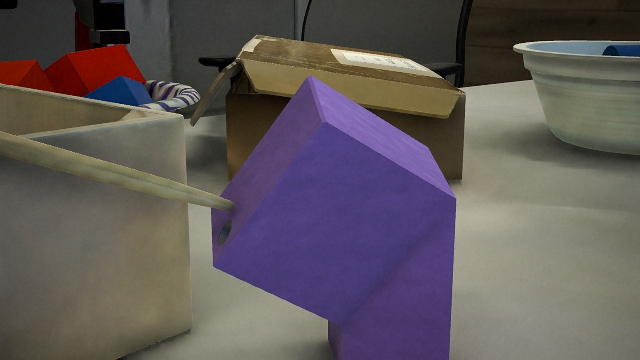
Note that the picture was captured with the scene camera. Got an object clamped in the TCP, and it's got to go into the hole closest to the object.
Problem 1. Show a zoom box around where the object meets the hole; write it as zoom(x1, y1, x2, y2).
zoom(130, 150, 280, 300)
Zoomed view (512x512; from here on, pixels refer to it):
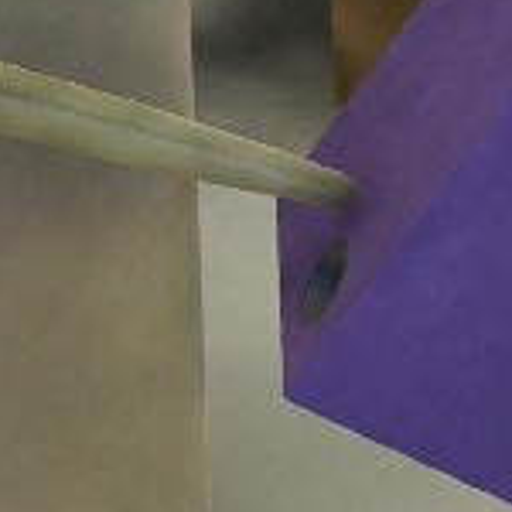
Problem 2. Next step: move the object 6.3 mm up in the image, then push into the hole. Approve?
Not yet. That move goes the wrong way. Swing the object's rear end 11° up in the image, pivoting on its leading end. Move the object 6.3 mm down in the image. Then guide it straight in.
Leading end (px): (350, 193)
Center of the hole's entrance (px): (324, 283)
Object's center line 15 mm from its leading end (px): (140, 135)
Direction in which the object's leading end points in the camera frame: [0.88, 0.27, 0.38]
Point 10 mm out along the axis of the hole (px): (197, 221)
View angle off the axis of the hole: 71°
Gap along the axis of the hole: 1.2 mm
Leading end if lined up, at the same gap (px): (309, 275)
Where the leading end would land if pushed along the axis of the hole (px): (364, 200)
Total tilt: 11°
